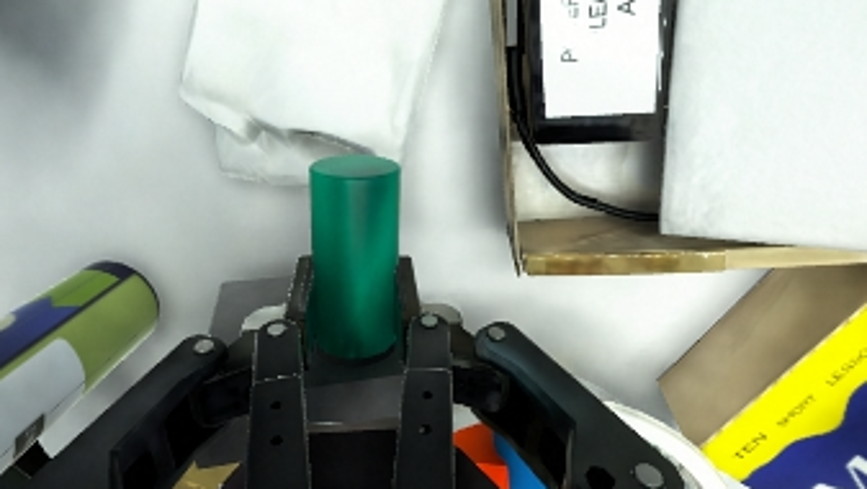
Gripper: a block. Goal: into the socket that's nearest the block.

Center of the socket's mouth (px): (356, 339)
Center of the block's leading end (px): (356, 333)
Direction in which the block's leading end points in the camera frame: [-0.02, 0.96, 0.29]
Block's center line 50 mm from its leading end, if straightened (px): (354, 210)
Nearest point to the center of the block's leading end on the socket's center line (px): (355, 334)
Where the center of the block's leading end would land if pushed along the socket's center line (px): (356, 339)
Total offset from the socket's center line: 0 mm
